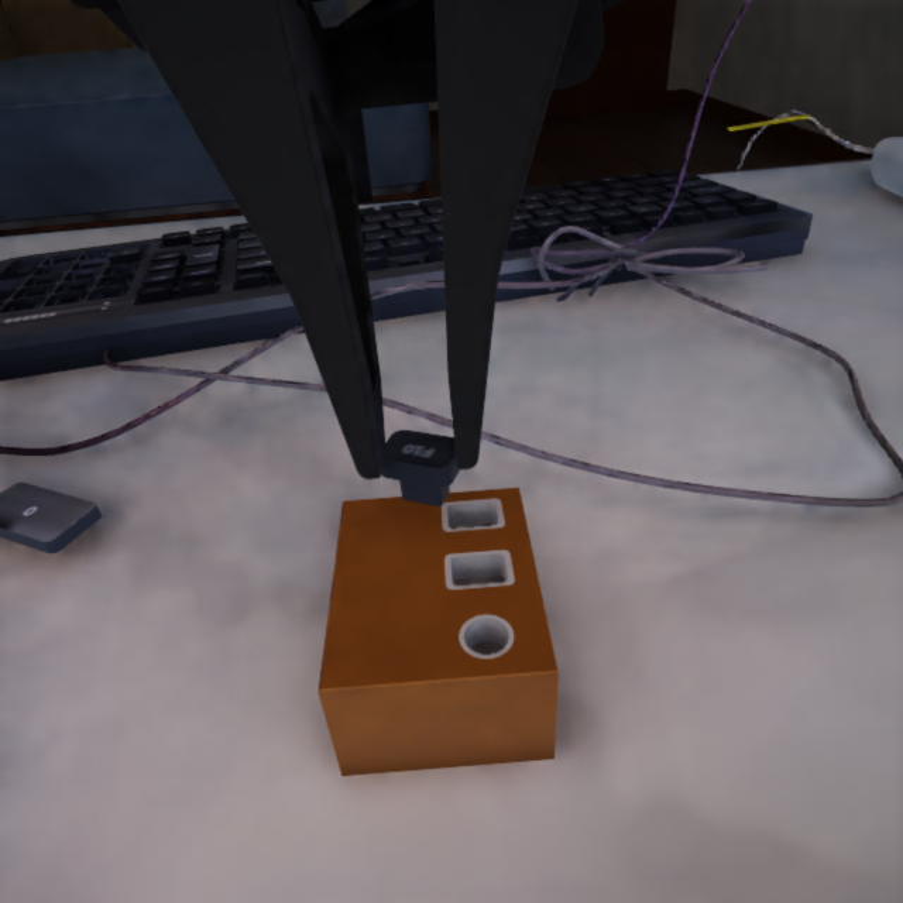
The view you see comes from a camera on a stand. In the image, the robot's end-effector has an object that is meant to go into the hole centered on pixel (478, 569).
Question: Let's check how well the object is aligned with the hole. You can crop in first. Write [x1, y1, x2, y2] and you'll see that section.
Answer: [330, 410, 610, 690]
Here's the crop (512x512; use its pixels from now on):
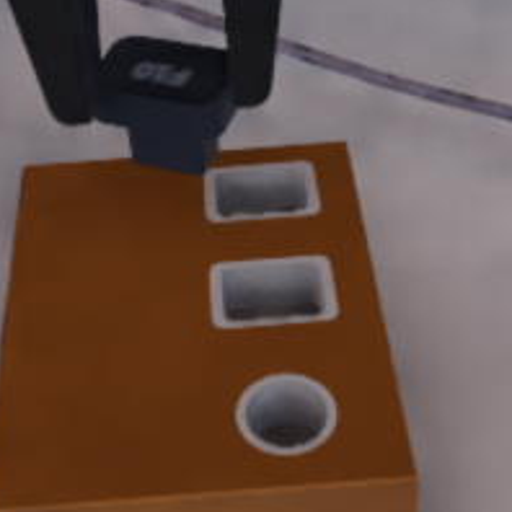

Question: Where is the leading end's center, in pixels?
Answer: (176, 153)

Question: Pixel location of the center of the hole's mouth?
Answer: (272, 290)

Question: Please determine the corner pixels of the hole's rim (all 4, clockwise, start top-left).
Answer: (220, 268), (318, 261), (326, 313), (224, 321)

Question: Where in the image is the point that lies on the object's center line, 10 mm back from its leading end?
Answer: (166, 80)

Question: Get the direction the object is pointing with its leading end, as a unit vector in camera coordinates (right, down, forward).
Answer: [0.08, 0.80, 0.60]

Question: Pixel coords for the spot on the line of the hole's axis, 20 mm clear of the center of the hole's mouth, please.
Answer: (265, 158)

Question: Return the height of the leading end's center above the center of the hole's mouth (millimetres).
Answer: 20

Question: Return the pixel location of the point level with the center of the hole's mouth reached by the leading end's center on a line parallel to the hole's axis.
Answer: (190, 288)

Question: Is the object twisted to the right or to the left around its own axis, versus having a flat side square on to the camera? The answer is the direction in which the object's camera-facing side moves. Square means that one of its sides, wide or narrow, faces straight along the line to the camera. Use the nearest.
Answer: Left

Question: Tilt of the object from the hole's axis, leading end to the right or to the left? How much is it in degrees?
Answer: 1° right

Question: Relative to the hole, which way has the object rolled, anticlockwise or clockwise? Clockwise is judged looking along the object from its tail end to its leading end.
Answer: Clockwise

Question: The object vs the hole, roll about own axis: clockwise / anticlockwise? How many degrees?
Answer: 24° clockwise

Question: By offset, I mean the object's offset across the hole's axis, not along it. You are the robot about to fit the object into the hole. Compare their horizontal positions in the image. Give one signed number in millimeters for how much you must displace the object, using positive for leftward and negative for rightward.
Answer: -10 mm

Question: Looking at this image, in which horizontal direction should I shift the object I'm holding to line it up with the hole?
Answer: To the right.

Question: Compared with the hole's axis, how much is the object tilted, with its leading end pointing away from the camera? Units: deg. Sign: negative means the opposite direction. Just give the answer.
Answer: +2

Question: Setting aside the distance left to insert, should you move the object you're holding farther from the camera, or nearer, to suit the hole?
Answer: Nearer

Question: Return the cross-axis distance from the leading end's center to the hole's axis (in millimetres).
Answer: 10
